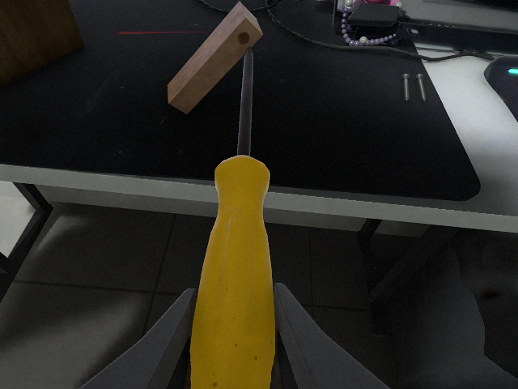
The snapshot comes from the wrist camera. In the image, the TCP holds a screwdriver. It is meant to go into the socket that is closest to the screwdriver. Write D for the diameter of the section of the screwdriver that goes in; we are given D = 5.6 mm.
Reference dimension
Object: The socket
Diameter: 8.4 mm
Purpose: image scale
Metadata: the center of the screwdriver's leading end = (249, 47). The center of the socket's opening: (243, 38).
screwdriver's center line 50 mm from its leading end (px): (246, 91)
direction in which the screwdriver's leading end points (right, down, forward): [0.01, -0.79, 0.61]
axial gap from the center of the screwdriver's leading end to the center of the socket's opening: 5.4 mm
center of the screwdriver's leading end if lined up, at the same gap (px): (245, 42)
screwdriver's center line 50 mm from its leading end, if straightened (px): (265, 91)
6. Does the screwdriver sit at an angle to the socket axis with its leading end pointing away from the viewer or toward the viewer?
away
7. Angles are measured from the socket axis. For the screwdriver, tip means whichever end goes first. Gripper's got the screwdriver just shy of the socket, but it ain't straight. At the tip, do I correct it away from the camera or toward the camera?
Toward
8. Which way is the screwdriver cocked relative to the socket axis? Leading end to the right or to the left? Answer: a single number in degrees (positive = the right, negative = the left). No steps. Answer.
11
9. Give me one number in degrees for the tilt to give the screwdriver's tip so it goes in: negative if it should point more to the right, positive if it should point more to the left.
+11°
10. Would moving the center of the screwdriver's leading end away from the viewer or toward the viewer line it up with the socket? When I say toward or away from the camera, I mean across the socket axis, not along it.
toward
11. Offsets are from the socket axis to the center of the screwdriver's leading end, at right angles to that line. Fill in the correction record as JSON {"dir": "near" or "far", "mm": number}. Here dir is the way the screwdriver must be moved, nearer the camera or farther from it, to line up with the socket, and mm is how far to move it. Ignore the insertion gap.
{"dir": "near", "mm": 4.1}
